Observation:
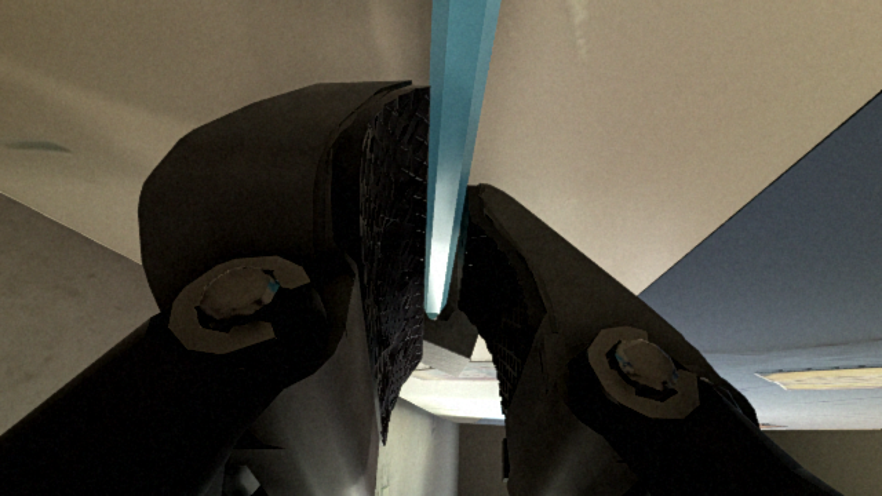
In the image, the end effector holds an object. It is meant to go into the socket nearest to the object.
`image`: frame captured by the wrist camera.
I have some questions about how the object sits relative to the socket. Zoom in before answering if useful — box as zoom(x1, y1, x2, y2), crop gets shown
zoom(370, 260, 510, 400)
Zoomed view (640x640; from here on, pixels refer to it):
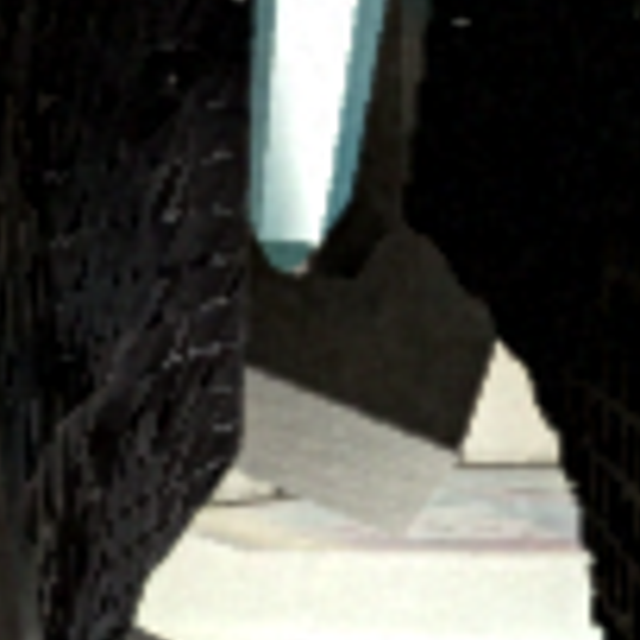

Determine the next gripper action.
Swing the object's tail end 6 deg nearer to the camera, pivoting on its leading end. Shift the object 3.0 mm to the right and 4.5 mm further from the camera. Then guide it straight in.

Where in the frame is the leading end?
[283, 268]

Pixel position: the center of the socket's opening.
[328, 226]

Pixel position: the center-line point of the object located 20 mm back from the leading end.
[296, 155]

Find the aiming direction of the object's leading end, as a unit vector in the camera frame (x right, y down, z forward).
[-0.06, 0.53, 0.84]

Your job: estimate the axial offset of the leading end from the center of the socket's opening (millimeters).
2.6

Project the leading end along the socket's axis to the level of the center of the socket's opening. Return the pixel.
[283, 277]

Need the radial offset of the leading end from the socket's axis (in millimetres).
5.4
